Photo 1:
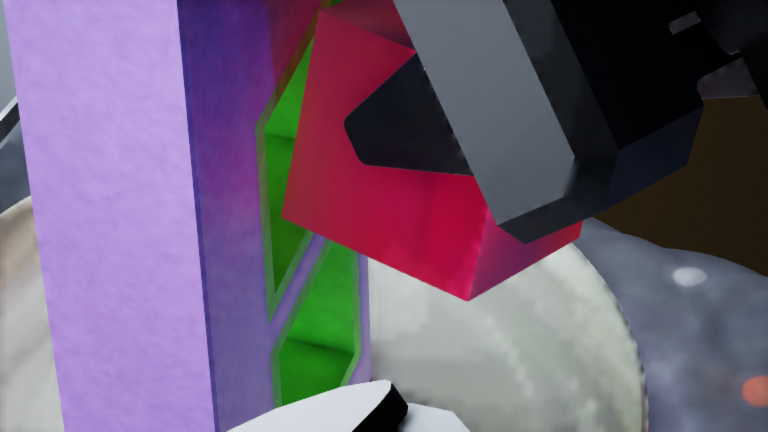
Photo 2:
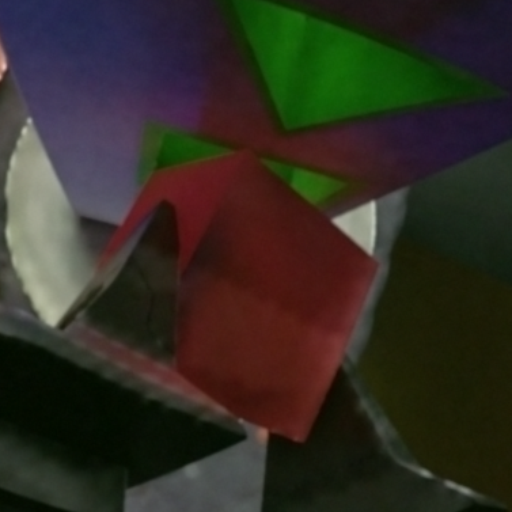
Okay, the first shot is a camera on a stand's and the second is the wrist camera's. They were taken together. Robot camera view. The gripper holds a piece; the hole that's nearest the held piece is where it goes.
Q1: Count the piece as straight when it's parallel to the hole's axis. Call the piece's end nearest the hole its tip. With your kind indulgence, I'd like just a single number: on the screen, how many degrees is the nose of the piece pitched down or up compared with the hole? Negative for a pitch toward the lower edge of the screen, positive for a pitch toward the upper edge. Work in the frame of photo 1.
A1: +10.3°
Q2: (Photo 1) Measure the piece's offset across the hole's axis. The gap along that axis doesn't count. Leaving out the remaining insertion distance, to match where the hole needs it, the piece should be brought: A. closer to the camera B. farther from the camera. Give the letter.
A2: B
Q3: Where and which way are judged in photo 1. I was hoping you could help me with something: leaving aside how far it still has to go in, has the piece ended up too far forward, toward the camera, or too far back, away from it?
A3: forward
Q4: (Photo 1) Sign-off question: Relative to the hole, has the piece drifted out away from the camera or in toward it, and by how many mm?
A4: In toward the camera, 5.9 mm
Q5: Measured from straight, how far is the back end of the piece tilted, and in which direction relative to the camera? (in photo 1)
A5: 12.3°, toward the camera
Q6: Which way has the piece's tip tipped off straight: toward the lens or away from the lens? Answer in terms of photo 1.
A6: Away from the lens, by 12.3°.
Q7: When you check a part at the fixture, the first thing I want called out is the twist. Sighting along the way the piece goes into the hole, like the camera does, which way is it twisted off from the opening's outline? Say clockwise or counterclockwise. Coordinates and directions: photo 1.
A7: clockwise
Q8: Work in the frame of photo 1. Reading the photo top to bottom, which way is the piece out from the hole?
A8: Toward the top
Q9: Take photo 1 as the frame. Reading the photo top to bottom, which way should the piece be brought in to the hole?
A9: Toward the bottom
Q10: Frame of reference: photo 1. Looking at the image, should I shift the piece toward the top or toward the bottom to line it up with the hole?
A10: Shift it toward the bottom of the image.
